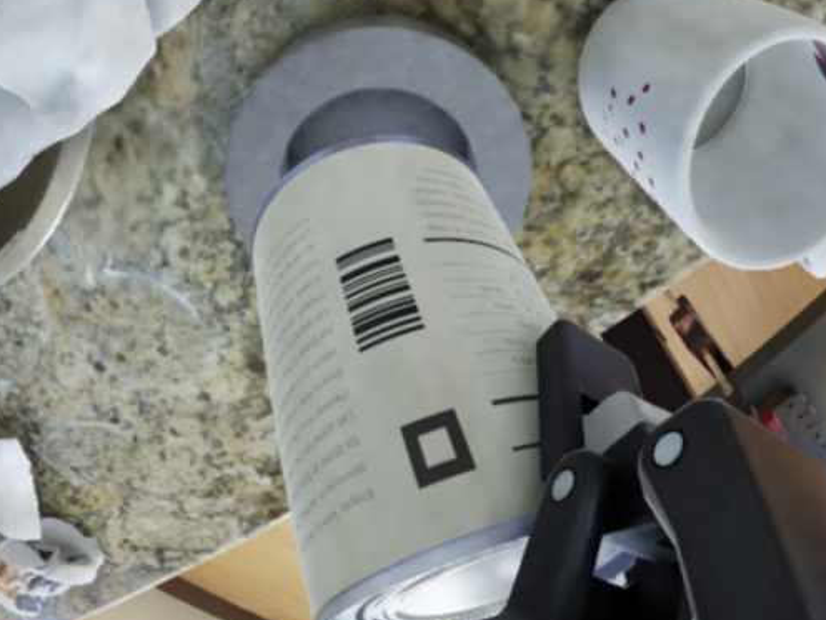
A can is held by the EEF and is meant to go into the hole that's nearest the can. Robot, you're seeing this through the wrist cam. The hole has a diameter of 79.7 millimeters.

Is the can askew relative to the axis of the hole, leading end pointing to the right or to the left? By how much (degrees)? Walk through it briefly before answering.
Leading end at [373, 240]
50 mm back along its center line: [416, 368]
If it were straight, that would be at [376, 343]
The difference has a component of 38.9 px to the right
At about 4.09 px/mm, that's 38.9 / 4.09 = 9.5 mm
Its tail end leans asin(9.5 / 50) = 11° that way, so its leading end points to the left
Final answer: 11 degrees left

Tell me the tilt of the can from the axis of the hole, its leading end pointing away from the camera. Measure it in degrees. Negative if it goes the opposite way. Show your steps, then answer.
Leading end at [373, 240]
50 mm back along its center line: [416, 368]
If it were straight, that would be at [376, 343]
The difference has a component of 32.4 px further from the camera
At about 3.13 px/mm, that's 32.4 / 3.13 = 10.4 mm
Its tail end leans asin(10.4 / 50) = 12° that way, so its leading end points nearer to the camera
Final answer: -12

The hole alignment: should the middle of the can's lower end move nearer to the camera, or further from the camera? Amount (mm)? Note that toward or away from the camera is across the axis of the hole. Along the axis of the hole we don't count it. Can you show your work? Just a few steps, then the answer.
Leading end at [373, 240], hole at [378, 183]
Gap along the axis ≈ 62.3 mm
Pushed straight in, it lands at [371, 163]
Its miss has a component of 20.6 px nearer to the camera
Scale that way ≈ 2.31 px/mm
Offset = 20.6 / 2.31 = 8.9 mm
Final answer: 8.9 mm further

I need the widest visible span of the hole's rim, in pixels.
197

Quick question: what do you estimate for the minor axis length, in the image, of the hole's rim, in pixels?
180

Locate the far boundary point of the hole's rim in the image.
[381, 268]

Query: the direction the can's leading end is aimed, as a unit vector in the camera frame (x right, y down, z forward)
[-0.29, -0.68, 0.68]

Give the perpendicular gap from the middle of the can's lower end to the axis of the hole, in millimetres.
9.3
